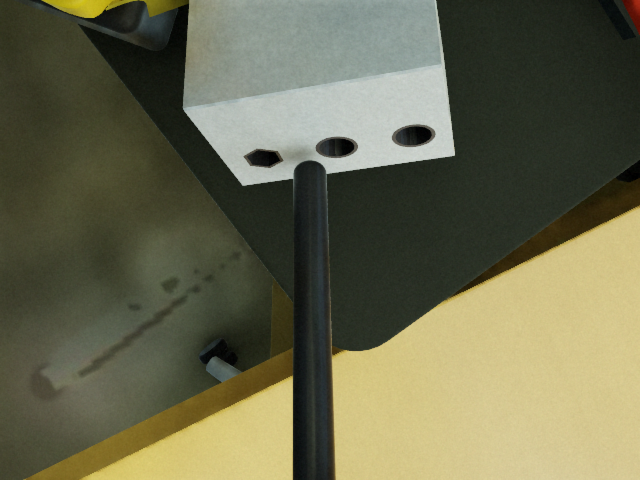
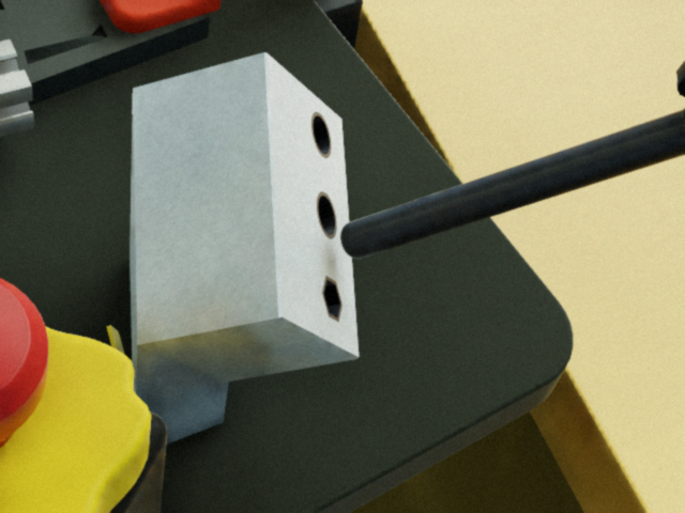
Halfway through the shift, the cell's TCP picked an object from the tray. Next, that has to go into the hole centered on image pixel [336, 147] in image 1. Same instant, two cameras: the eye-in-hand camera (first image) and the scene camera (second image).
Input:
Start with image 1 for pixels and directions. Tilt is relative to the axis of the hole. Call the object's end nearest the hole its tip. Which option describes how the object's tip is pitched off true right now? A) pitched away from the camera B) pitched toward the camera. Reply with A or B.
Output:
A
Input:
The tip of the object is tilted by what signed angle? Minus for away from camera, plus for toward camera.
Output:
-10°
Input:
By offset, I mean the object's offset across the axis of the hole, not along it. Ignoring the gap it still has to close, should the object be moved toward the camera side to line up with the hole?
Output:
Yes
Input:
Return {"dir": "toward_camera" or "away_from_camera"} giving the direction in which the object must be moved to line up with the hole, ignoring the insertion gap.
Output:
{"dir": "toward_camera"}
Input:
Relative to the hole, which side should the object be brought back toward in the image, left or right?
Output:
Right
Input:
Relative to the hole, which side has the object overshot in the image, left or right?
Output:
Left
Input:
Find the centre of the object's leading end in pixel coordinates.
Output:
(309,166)
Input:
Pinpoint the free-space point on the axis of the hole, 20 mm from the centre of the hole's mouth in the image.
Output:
(339,207)
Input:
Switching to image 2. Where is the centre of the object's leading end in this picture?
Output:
(346,243)
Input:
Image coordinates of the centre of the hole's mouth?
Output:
(326,215)
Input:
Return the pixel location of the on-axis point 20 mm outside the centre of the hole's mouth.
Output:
(396,199)
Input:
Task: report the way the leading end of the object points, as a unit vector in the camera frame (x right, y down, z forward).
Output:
[-0.83, 0.27, 0.50]
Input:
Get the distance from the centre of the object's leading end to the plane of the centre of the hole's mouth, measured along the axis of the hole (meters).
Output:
0.005 m
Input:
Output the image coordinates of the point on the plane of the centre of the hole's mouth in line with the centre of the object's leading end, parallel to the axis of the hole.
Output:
(329,246)
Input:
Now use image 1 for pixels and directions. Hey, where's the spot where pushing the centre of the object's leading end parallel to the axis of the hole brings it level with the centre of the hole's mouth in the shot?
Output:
(309,152)
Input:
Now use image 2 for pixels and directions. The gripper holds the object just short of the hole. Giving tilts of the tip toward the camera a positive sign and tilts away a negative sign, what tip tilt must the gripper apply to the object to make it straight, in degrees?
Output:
+8°
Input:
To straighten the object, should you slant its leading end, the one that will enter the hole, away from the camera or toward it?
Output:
toward
